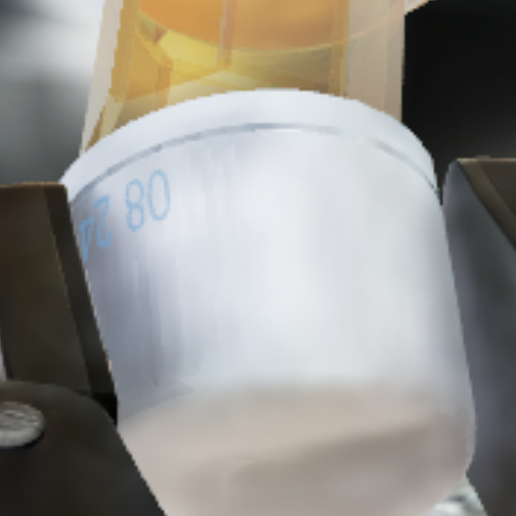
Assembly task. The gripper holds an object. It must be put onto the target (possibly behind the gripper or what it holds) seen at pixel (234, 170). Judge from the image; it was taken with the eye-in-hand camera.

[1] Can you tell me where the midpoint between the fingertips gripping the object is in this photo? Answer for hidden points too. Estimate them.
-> (237, 291)
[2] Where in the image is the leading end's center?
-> (239, 211)
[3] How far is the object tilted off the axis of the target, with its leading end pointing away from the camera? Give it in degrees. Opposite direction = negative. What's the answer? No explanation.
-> -4
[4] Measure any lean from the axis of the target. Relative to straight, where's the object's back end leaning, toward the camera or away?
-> It's leaning away from the camera.
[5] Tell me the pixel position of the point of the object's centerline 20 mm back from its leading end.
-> (268, 428)
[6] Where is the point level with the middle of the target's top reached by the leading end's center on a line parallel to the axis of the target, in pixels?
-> (242, 170)
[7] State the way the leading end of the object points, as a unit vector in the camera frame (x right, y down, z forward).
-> [-0.01, -0.81, 0.59]
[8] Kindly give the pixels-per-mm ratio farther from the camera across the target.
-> 8.1
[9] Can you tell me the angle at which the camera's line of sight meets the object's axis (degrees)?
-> 54°
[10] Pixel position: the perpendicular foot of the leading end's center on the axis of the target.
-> (231, 211)
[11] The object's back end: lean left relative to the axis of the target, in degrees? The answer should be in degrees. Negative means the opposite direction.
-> -10
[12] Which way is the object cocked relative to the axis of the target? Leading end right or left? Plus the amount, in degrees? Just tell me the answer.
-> left, 10°
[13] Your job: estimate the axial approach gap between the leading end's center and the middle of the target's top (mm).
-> 4.3 mm
